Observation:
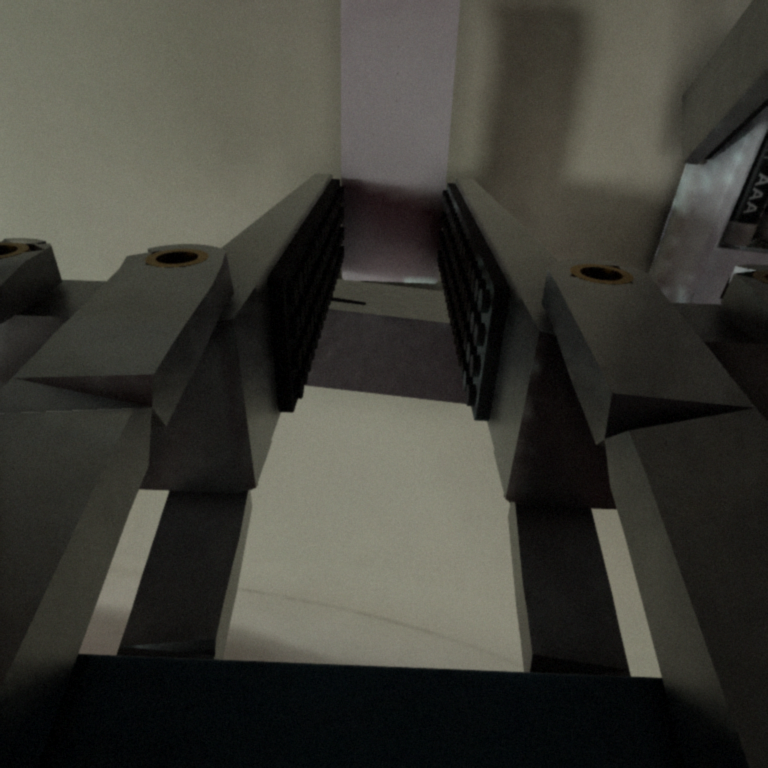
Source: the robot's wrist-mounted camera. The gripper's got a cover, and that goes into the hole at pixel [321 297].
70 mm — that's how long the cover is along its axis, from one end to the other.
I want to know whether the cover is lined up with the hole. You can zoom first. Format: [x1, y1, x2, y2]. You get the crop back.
[220, 0, 680, 460]
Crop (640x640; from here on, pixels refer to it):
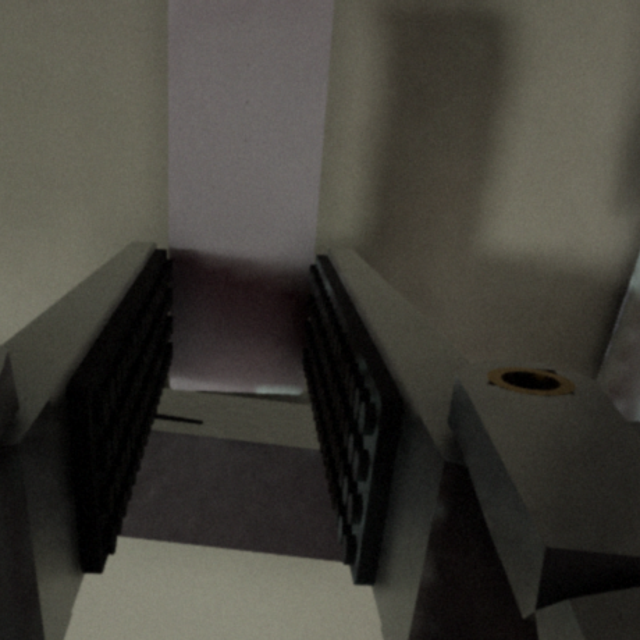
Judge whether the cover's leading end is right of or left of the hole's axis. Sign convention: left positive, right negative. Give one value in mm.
-18.5
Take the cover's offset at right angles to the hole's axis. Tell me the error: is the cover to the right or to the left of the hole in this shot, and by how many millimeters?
To the right, 18.5 millimeters
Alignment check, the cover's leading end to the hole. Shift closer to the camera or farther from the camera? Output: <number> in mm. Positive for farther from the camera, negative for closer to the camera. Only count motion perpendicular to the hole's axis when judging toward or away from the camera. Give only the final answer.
11.8
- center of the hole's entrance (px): (141, 414)
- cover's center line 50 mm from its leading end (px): (247, 84)
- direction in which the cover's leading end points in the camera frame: [-0.03, 0.91, 0.41]
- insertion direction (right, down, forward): [-0.11, 0.90, 0.42]
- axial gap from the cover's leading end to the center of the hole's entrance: 9.7 mm
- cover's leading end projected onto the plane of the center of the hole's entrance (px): (230, 440)
